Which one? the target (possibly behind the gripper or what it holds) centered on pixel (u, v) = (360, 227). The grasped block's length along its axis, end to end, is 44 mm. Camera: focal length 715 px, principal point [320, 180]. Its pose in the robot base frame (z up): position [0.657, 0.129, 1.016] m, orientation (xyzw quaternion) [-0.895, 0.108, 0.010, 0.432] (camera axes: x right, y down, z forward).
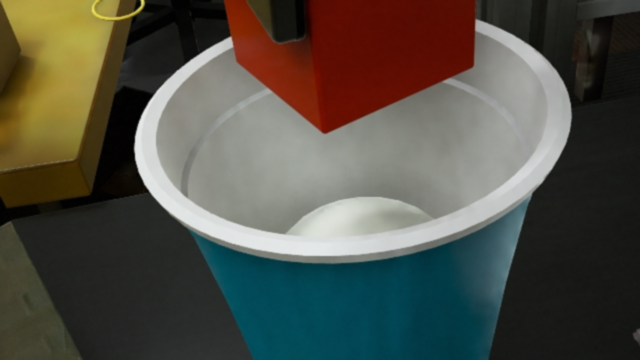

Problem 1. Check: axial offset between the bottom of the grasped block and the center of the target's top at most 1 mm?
No
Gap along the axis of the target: 41.3 mm
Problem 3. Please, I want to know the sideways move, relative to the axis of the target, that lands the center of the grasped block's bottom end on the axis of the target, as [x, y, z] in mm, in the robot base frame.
[-4.3, -15.0, 0.0]
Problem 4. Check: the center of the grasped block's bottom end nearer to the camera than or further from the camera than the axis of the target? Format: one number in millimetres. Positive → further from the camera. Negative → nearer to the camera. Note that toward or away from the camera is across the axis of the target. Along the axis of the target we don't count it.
+15.5
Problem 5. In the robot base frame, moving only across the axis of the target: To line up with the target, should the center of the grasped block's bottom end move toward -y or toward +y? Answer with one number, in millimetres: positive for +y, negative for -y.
-15.0
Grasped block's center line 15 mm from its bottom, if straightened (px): [345, 11]
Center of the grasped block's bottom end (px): [350, 65]
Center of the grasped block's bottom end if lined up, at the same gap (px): [346, 99]
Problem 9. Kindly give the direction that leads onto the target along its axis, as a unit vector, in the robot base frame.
[0.00, 0.00, -1.00]
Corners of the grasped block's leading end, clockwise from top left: [235, 63], [371, 10], [475, 68], [324, 136]
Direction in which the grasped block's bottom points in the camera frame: [0.11, 0.78, 0.62]
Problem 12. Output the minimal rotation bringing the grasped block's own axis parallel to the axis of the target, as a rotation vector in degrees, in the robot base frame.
[0, 0, 0]
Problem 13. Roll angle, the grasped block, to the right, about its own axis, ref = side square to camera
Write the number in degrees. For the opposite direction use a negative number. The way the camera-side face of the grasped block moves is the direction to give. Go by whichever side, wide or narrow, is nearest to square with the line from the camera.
+31.5
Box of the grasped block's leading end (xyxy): [235, 10, 475, 136]
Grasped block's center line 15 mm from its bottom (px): [345, 10]
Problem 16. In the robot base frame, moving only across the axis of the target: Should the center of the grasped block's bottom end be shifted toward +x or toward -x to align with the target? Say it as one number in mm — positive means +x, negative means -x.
-4.3
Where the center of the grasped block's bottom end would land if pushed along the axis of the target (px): [362, 190]
